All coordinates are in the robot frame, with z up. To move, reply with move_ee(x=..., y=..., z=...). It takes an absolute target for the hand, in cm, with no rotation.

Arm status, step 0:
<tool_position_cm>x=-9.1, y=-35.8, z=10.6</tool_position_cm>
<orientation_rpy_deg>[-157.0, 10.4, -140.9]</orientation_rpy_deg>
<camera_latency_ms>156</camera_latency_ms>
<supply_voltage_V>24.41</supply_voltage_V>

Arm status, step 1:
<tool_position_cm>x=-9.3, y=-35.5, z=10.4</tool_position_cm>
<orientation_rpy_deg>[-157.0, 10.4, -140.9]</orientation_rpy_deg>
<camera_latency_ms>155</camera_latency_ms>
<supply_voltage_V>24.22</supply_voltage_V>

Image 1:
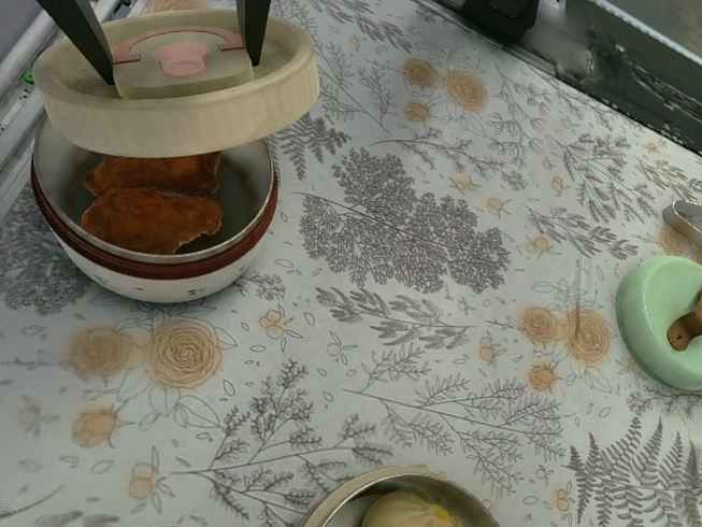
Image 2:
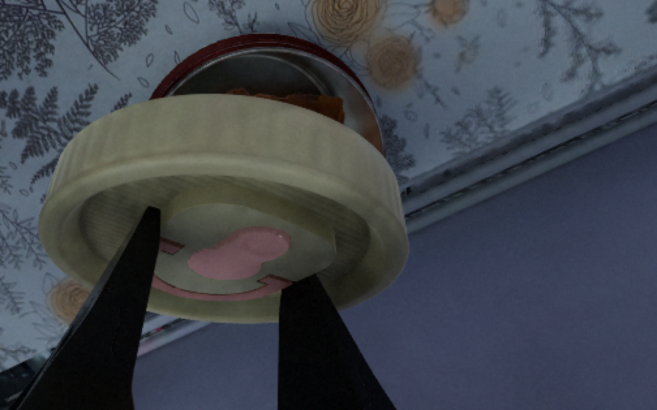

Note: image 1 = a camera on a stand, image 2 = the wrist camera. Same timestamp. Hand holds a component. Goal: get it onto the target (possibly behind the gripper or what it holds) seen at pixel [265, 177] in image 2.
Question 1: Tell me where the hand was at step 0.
x=-9.1, y=-35.8, z=10.6

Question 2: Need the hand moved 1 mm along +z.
move_ee(x=-9.3, y=-35.5, z=10.5)

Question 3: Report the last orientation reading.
[-157.0, 10.4, -140.9]
